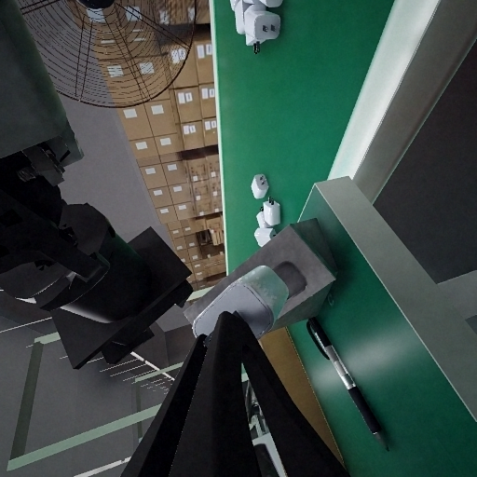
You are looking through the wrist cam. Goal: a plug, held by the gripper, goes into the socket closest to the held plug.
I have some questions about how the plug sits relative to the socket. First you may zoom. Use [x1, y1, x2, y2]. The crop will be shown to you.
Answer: [180, 180, 340, 340]
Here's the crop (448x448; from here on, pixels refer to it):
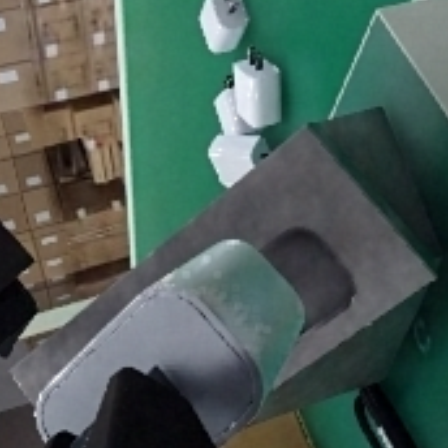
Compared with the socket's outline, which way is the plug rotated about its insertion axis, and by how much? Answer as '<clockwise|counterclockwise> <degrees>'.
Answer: counterclockwise 5
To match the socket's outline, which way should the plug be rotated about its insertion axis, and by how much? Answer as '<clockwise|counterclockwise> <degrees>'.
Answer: clockwise 5
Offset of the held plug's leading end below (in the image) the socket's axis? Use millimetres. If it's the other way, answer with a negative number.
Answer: -12.8
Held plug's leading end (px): [212, 327]
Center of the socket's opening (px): [280, 295]
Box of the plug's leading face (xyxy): [130, 239, 304, 412]
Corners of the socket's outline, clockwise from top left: [199, 296], [303, 215], [368, 294], [257, 371]
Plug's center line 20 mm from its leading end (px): [184, 357]
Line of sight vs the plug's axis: 24°
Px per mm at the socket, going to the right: 2.9
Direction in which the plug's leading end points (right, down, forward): [0.36, -0.07, 0.93]
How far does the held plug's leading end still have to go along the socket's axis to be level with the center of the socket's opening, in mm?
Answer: Hard to tell from this far: probably 57 to 81 mm. A closer look would settle it.
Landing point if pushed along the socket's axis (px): [273, 258]
